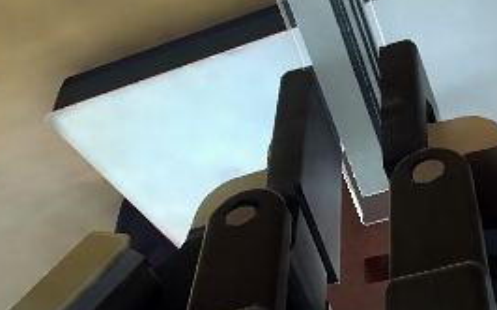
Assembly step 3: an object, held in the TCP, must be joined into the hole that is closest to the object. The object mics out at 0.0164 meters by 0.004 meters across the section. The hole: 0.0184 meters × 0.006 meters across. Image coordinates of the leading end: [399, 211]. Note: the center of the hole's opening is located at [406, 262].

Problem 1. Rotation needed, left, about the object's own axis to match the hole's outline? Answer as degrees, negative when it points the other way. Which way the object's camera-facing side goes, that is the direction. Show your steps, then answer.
Across its leading end, its midline runs from [363, 221] to [436, 201]
Matched to the hole, that would run from [363, 220] to [436, 201]
So it's rolled about 1° right
So: 1

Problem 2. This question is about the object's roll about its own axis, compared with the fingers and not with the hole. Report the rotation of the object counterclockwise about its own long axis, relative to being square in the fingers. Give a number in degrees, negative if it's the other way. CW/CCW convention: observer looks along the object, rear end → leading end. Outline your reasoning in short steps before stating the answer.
Across its leading end, its midline runs from [363, 221] to [436, 201]
Square in the fingers, that would run from [363, 220] to [436, 201]
So it's rolled about 2° counterclockwise
So: 2

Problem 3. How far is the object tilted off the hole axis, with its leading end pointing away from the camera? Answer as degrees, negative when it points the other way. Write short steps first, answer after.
Leading end at [399, 211]
50 mm back along its center line: [329, 12]
If it were straight, that would be at [350, 51]
The difference has a component of 50.7 px away from the camera
At about 3.74 px/mm, that's 50.7 / 3.74 = 13.6 mm
Its rear end leans asin(13.6 / 50) = 16° that way, so its leading end points towards the camera
So: -16

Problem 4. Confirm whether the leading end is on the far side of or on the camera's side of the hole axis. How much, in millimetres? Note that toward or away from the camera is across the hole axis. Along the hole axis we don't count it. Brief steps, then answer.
Leading end at [399, 211], hole at [406, 262]
Gap along the axis ≈ 6.8 mm
Pushed straight in, it lands at [405, 228]
Its miss has a component of 33.1 px away from the camera
Scale that way ≈ 4.12 px/mm
Offset = 33.1 / 4.12 = 8.0 mm
So: 8.0 mm to the far side

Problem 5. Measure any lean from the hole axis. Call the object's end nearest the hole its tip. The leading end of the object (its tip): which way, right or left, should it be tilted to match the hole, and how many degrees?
Left, 2°
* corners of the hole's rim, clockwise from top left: [363, 258], [446, 241], [451, 267], [365, 284]
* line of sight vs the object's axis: 50°
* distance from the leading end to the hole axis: 8.3 mm
